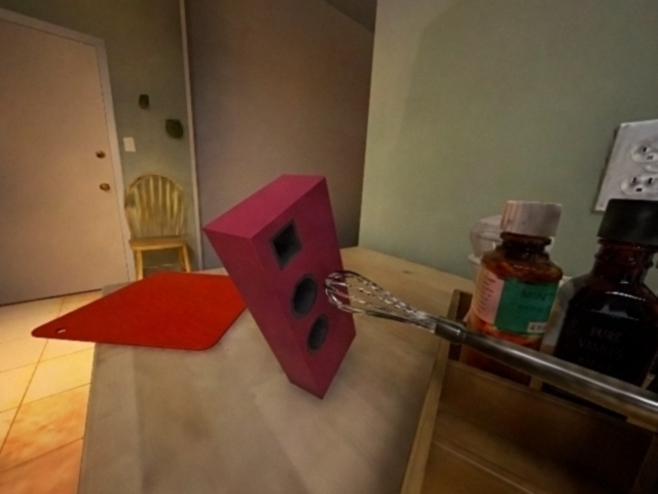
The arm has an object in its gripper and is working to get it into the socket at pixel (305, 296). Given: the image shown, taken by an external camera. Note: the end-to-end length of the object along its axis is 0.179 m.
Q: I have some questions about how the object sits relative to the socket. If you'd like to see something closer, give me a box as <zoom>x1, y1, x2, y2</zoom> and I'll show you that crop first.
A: <zoom>230, 180, 440, 390</zoom>
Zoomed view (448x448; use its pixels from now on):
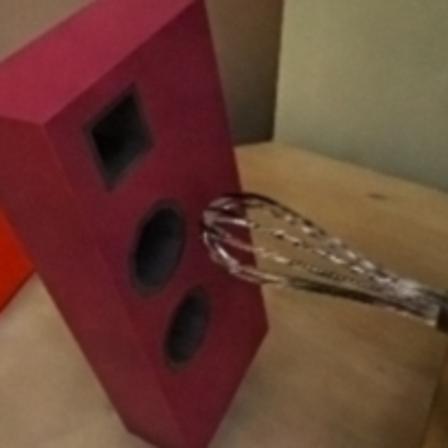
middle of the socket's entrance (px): (159, 247)
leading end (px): (206, 218)
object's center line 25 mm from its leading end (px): (298, 253)
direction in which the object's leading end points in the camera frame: [-0.81, -0.24, 0.53]
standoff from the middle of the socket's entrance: 15.7 mm
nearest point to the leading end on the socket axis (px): (209, 263)
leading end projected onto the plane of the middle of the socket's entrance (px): (154, 203)
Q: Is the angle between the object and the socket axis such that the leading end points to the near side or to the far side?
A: far side
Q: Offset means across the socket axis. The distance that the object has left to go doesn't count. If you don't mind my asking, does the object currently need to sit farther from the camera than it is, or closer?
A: farther
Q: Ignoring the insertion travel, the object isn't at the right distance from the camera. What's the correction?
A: Move it farther from the camera.
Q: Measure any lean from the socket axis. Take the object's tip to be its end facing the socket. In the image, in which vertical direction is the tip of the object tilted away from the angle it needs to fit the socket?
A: Up
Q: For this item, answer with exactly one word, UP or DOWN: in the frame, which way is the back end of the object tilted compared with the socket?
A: DOWN
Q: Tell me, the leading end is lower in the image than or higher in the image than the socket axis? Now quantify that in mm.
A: higher, 10.4 mm
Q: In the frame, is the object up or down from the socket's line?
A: It's up from the line in the frame.
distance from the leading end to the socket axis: 13.6 mm
